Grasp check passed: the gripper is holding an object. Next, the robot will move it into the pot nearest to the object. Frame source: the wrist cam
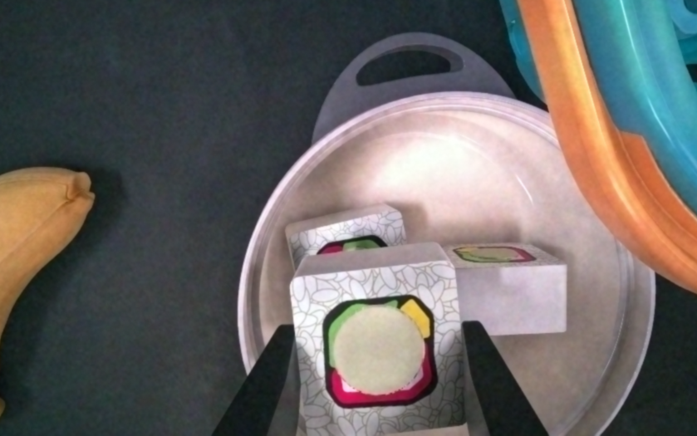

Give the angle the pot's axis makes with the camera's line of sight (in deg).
24 deg
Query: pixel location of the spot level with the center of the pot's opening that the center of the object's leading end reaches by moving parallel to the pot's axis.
[376, 315]
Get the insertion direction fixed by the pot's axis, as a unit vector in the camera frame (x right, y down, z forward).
[-0.13, -0.08, 0.99]
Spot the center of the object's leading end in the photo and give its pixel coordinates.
[377, 319]
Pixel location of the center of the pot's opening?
[457, 307]
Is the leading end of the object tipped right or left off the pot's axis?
Right
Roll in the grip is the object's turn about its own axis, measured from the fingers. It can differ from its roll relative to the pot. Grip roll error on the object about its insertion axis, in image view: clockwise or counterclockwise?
counterclockwise
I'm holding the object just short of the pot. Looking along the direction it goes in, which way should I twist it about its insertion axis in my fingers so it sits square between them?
Clockwise
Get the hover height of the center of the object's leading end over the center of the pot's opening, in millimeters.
3.2 mm
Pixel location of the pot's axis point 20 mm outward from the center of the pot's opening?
[481, 335]
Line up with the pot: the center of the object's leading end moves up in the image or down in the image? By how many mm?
Up, 1.0 mm
